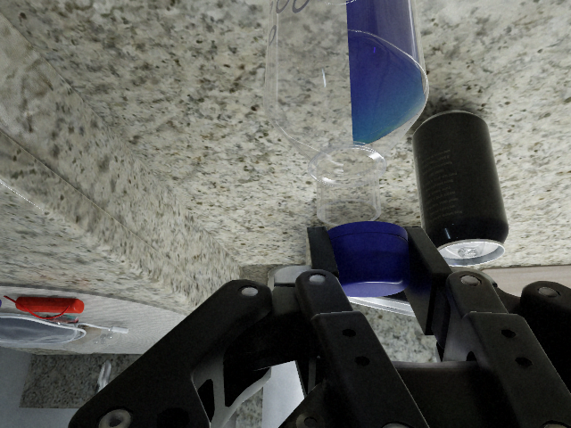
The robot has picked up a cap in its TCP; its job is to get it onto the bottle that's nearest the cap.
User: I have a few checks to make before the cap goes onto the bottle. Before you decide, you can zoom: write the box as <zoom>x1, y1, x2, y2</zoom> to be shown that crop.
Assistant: <zoom>260, 120, 430, 290</zoom>
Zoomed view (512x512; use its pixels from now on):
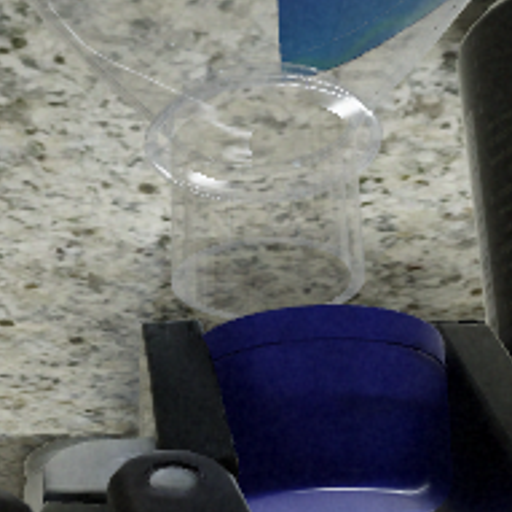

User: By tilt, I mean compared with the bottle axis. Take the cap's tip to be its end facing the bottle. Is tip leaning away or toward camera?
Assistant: toward

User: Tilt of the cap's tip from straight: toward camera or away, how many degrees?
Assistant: Toward, 3°

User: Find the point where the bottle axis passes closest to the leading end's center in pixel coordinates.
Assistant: (271, 381)

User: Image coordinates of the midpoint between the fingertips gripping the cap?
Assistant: (304, 392)

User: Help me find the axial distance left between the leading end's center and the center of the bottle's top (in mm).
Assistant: 14.0

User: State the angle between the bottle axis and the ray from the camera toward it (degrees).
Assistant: 64

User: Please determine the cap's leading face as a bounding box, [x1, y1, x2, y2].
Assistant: [189, 303, 442, 388]

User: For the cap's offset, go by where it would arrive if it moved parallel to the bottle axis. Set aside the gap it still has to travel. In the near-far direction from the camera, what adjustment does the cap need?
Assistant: Move it farther from the camera.

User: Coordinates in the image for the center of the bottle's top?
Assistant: (267, 281)

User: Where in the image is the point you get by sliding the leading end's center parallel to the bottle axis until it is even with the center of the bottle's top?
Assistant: (308, 244)

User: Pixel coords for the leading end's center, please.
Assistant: (314, 349)
